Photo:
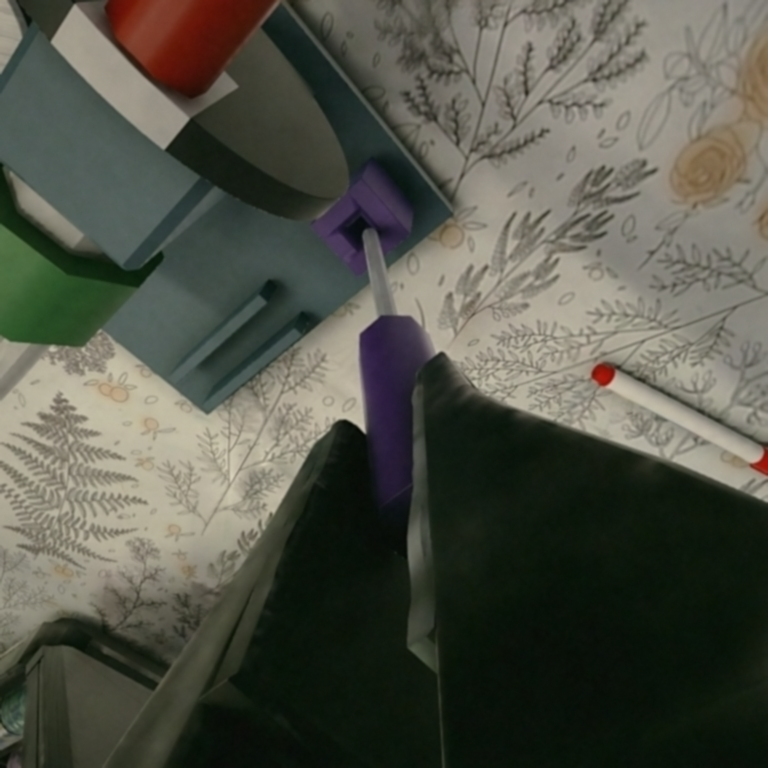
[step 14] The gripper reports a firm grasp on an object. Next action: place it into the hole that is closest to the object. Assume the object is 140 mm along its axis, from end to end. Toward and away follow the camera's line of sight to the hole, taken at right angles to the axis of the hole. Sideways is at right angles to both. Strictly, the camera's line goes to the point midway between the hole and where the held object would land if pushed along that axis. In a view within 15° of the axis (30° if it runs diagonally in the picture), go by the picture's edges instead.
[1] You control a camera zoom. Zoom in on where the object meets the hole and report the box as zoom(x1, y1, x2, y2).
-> zoom(330, 190, 430, 290)
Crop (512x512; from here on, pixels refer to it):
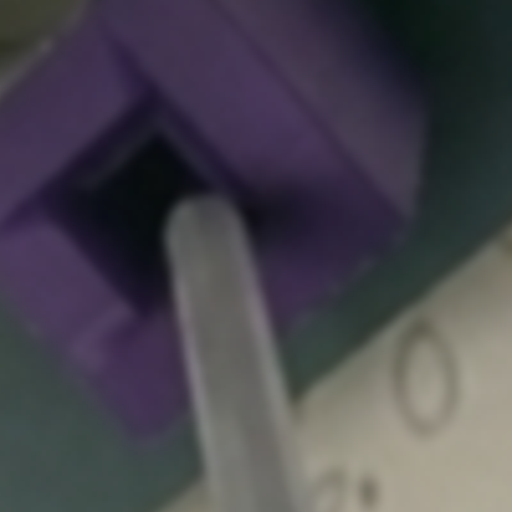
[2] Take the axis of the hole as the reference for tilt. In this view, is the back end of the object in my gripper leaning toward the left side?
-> No
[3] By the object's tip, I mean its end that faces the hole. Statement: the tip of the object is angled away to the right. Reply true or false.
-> false
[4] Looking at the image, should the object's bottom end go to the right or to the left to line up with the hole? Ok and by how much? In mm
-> Left, 4 mm
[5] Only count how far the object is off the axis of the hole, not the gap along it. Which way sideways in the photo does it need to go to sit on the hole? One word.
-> left
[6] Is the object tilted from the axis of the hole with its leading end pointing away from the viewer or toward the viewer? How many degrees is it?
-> Away, 5°
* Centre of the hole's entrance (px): (152, 206)
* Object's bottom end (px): (203, 222)
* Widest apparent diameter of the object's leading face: 69 px
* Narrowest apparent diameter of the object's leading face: 67 px
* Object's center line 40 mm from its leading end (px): (247, 433)
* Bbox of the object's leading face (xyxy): [169, 188, 237, 256]
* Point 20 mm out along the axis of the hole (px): (113, 307)
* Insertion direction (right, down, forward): [0.09, -0.55, 0.83]
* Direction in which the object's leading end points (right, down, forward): [-0.09, -0.53, 0.84]
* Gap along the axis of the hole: 2 mm
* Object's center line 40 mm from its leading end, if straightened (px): (127, 448)
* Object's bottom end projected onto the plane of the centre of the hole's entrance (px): (206, 214)
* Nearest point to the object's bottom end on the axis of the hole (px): (149, 215)
